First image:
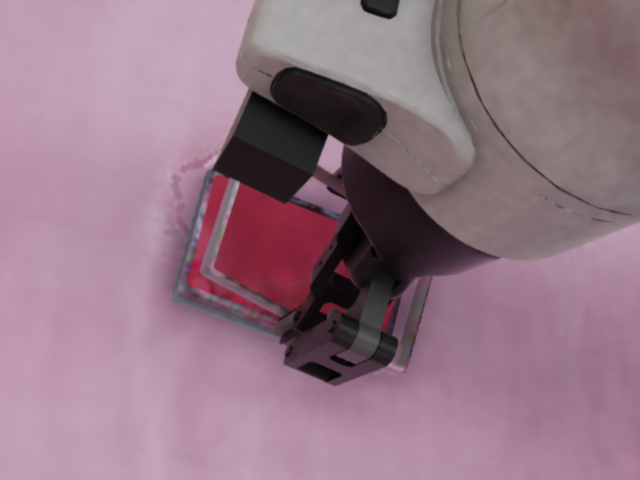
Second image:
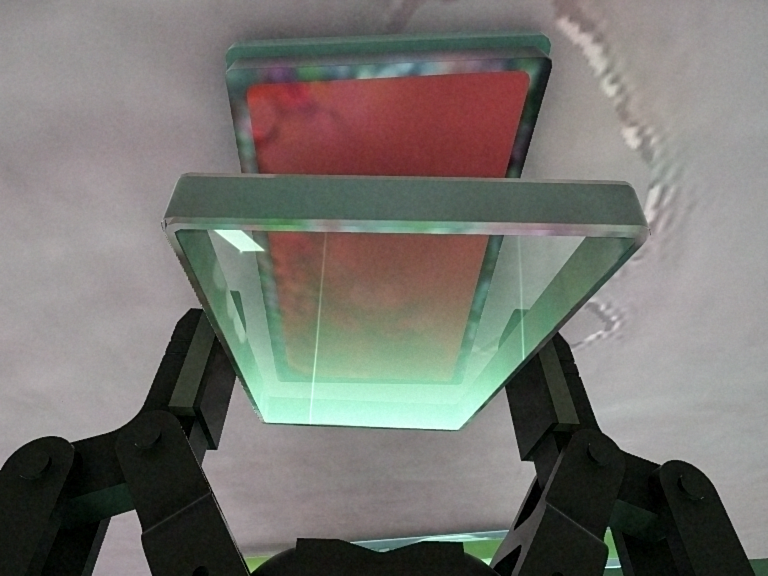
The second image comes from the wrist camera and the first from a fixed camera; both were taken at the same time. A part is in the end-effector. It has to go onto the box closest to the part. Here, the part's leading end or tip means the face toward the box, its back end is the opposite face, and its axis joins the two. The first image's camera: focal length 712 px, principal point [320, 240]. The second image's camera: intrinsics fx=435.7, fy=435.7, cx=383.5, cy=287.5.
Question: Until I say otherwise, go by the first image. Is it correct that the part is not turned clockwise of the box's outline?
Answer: No
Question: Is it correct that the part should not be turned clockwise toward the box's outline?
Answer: Yes
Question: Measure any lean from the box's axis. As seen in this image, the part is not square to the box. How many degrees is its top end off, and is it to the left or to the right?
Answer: 15 degrees, to the right
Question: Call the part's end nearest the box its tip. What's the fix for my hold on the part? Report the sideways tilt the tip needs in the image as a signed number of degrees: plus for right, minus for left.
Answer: 15°
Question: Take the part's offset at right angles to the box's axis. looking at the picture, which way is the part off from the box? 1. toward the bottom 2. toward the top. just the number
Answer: 1
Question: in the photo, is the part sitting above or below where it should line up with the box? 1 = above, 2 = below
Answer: 2
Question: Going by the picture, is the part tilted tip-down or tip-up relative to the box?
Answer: tip-up
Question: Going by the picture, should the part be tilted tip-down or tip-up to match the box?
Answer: tip-down
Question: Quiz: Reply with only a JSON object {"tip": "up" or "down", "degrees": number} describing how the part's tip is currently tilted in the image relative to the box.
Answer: {"tip": "up", "degrees": 5}
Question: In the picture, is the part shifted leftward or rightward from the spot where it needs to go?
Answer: It's shifted rightward.
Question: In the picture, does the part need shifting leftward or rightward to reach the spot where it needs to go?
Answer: It needs shifting leftward.
